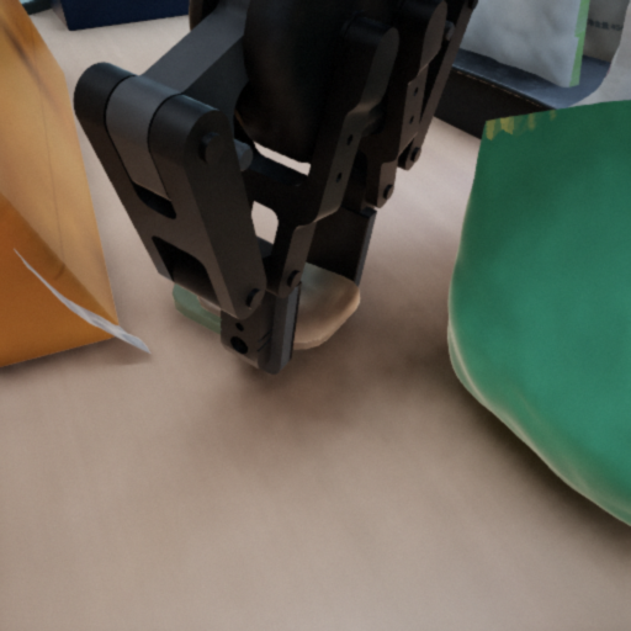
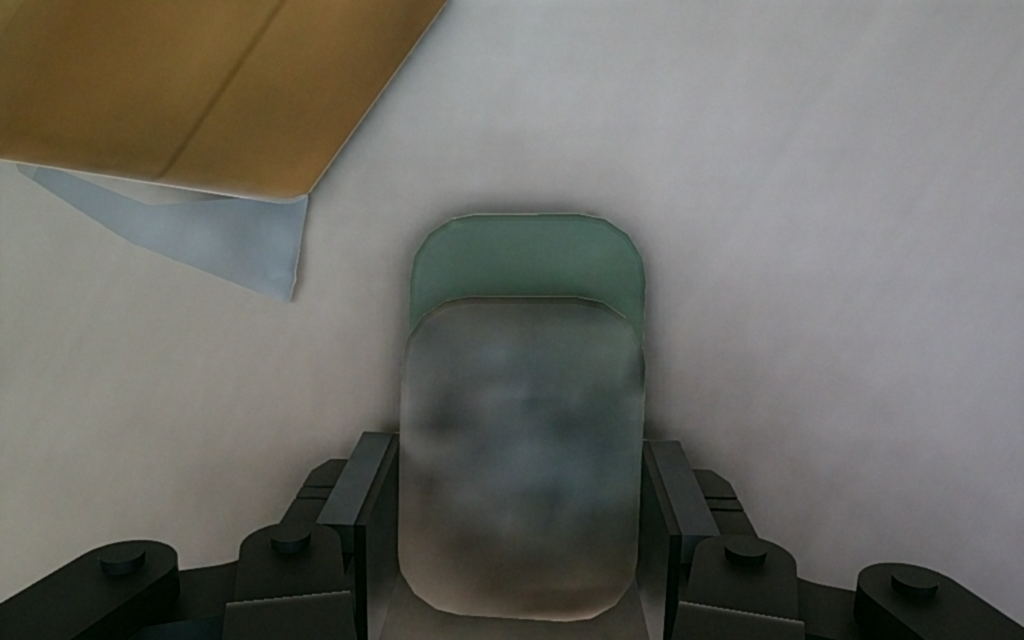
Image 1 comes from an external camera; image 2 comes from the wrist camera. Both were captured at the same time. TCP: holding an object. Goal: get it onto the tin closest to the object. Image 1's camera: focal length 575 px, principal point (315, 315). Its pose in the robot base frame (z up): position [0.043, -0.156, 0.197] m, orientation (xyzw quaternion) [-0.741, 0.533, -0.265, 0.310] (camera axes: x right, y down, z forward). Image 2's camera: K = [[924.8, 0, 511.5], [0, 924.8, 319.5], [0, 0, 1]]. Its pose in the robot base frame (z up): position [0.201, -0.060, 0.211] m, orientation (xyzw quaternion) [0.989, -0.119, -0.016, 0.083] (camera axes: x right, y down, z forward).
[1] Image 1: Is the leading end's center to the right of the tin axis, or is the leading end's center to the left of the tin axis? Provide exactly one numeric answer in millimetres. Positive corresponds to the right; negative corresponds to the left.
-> 10.1

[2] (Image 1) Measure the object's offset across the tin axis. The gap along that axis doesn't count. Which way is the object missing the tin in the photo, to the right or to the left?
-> It's missing it to the right.

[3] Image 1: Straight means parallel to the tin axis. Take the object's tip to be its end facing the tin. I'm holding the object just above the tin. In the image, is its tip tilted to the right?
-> Yes

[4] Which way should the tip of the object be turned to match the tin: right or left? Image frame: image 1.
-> Left

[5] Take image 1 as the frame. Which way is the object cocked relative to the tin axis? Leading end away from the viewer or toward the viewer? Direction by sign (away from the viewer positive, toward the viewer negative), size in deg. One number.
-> -1

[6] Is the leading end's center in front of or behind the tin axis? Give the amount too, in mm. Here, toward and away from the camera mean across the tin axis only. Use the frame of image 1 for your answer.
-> 7.8 mm in front

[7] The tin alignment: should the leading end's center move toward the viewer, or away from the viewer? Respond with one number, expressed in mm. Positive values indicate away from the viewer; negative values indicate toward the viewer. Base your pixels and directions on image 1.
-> 7.8
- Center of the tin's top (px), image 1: (249, 292)
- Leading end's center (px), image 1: (277, 298)
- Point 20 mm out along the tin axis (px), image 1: (248, 247)
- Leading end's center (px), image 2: (519, 456)
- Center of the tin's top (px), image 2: (524, 374)
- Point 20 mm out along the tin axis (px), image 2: (524, 405)
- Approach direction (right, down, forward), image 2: [0.01, -0.17, 0.99]
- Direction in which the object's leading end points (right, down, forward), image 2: [0.02, -0.11, 0.99]
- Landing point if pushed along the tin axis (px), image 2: (519, 448)
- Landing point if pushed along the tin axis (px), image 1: (277, 306)
